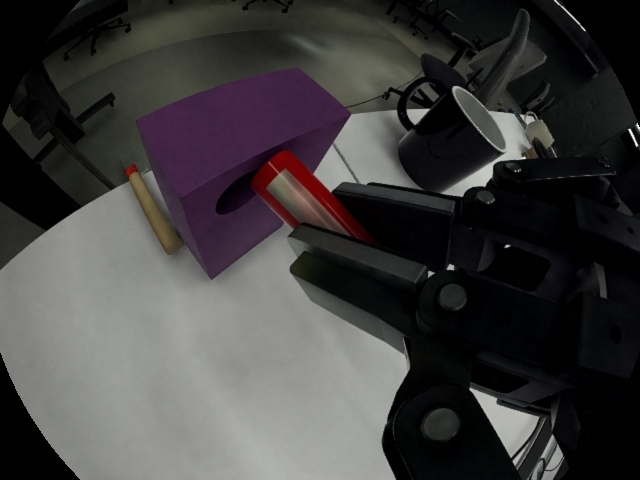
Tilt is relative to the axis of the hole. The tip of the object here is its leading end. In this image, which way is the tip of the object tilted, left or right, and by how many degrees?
Left, 4 degrees
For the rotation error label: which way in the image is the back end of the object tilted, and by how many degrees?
Right, 4°
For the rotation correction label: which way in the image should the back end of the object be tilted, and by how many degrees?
Left, 4°
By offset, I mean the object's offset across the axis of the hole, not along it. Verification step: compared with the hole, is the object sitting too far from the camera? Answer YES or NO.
NO
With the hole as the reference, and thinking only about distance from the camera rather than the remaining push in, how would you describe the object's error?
Closer to the camera than the target
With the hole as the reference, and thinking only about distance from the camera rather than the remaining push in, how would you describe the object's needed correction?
Further from the camera
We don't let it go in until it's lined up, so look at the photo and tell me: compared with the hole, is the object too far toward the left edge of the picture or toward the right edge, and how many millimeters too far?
Toward the right edge, 11 mm
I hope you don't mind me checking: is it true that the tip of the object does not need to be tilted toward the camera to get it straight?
Yes
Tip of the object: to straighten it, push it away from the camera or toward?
Away
